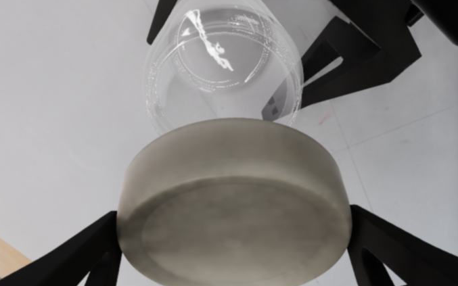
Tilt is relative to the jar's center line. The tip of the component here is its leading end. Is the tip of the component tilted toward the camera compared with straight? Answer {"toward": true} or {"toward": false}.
{"toward": true}

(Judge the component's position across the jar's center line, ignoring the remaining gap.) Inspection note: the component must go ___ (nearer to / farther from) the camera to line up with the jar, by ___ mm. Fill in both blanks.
Nearer to, 20 mm

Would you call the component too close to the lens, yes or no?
No

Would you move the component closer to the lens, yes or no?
Yes

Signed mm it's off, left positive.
-1 mm
